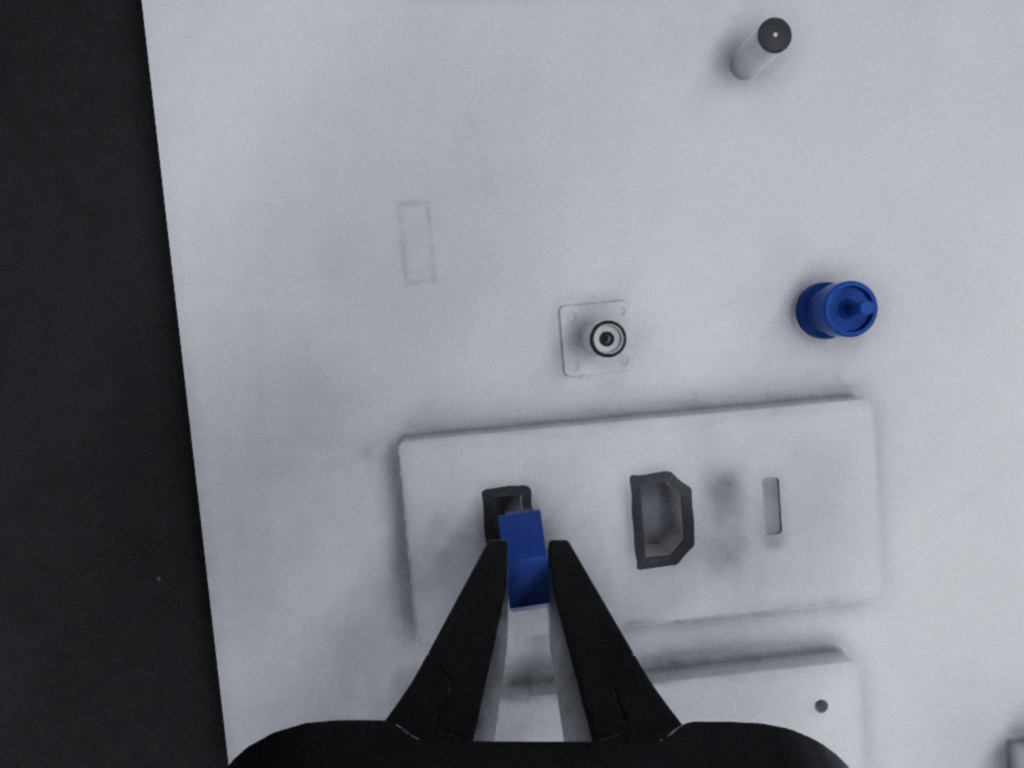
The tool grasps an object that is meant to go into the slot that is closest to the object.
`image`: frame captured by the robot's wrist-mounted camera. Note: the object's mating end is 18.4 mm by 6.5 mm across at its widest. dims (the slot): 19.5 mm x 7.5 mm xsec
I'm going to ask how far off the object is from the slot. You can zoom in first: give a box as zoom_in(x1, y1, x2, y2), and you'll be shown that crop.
zoom_in(400, 460, 580, 640)
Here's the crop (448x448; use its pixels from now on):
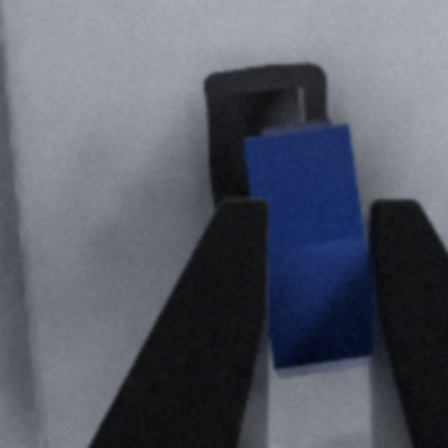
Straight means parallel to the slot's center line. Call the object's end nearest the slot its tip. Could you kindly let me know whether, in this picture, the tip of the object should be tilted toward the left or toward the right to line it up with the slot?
The tip should be tilted toward the left.
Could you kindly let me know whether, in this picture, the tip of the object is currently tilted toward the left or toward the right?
The tip is tilted toward the right.
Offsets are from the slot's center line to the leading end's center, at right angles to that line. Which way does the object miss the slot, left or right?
right
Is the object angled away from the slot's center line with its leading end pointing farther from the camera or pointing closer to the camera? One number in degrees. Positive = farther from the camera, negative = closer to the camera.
2
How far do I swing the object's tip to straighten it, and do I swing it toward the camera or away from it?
2°, toward the camera
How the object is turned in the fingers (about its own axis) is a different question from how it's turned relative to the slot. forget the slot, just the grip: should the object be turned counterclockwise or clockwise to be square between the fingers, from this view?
clockwise
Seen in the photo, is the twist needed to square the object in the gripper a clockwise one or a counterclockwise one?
It's a clockwise twist.
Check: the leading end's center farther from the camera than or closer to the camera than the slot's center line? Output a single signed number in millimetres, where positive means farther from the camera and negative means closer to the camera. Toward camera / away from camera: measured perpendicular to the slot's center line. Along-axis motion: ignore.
2.4
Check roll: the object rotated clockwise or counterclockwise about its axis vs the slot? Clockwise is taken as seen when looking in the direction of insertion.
counterclockwise
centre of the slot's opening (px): (273, 188)
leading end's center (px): (311, 219)
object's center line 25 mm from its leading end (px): (318, 297)
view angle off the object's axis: 14 deg
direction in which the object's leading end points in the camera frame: [0.00, -0.04, 1.00]
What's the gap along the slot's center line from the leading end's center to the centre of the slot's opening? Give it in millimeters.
Unclear when looking along the axis: probably 0 to 11 mm. A look from the side would help.
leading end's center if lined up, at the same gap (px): (276, 202)
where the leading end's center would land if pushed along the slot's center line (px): (307, 205)
